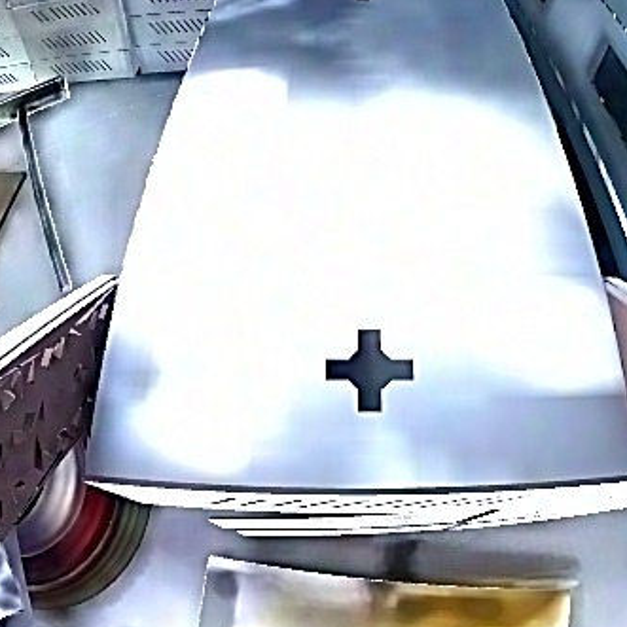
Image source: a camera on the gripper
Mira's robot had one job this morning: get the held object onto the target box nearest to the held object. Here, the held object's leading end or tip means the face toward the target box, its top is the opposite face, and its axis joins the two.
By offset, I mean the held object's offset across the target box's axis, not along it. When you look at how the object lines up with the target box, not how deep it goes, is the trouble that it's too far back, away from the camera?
No
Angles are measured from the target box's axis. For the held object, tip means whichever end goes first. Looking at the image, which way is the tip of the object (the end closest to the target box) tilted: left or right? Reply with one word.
right
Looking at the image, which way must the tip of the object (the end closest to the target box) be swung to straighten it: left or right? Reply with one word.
left
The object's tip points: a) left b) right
b
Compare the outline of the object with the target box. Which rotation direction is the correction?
Counterclockwise
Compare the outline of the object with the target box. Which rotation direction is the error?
Clockwise
